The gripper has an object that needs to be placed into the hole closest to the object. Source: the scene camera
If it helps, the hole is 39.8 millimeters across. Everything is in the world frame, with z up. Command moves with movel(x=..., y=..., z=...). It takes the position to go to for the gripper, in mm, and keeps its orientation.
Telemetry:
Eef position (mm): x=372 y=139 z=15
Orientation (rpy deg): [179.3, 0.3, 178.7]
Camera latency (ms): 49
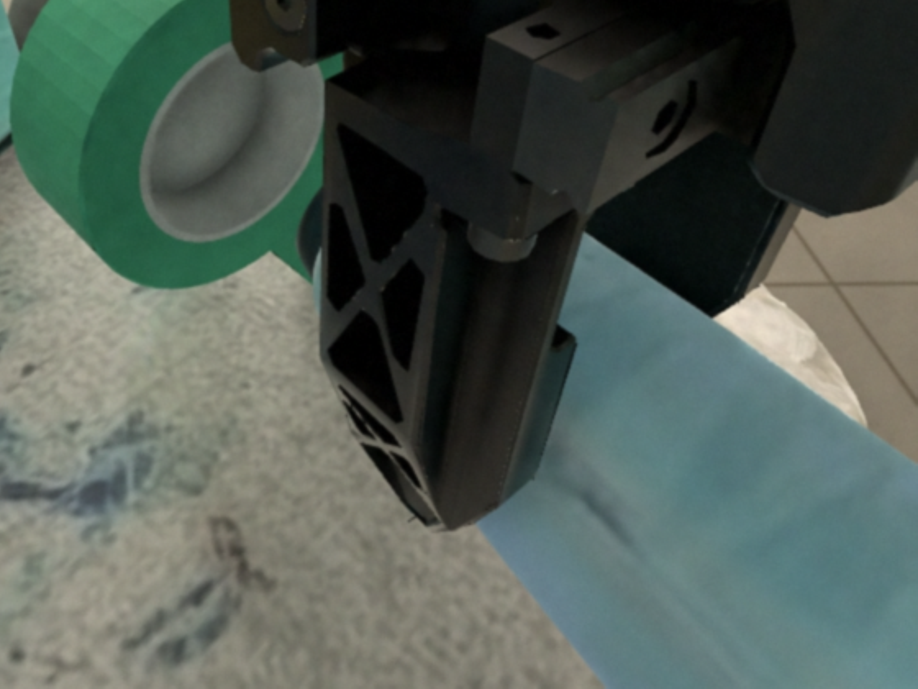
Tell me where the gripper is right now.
x=372 y=139 z=15
